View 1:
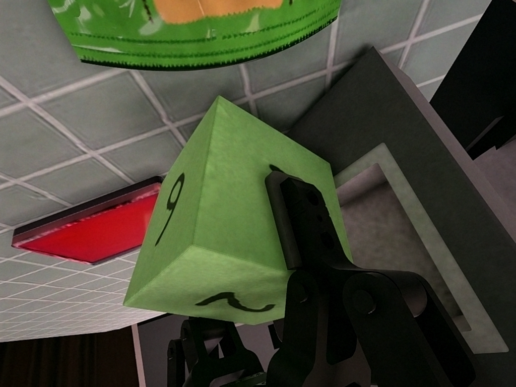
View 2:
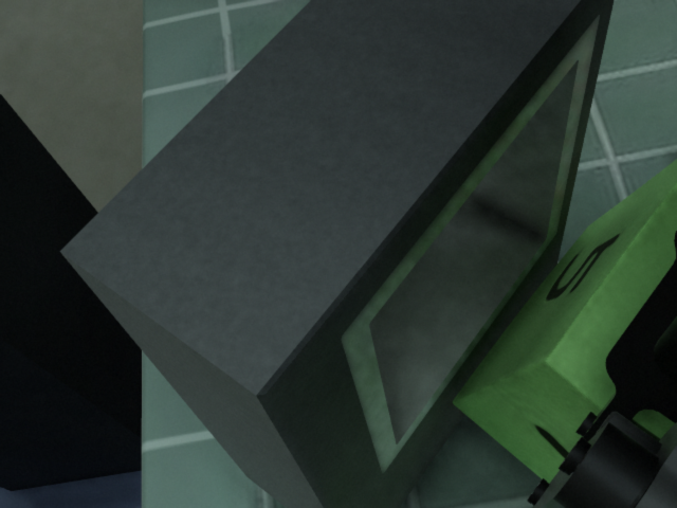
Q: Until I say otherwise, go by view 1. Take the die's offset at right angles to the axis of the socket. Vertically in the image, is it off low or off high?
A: High
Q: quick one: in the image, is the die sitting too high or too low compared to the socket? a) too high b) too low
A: a
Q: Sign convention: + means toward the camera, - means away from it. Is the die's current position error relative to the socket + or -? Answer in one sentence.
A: The error is -.
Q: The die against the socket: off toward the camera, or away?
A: away
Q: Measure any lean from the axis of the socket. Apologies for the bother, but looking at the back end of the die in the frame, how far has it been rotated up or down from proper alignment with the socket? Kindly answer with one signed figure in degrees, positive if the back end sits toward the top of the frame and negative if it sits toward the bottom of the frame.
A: +19°
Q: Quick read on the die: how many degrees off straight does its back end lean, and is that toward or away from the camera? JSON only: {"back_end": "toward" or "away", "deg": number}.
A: {"back_end": "away", "deg": 2}
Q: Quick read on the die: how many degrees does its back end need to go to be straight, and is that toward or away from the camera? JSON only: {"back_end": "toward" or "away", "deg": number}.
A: {"back_end": "toward", "deg": 2}
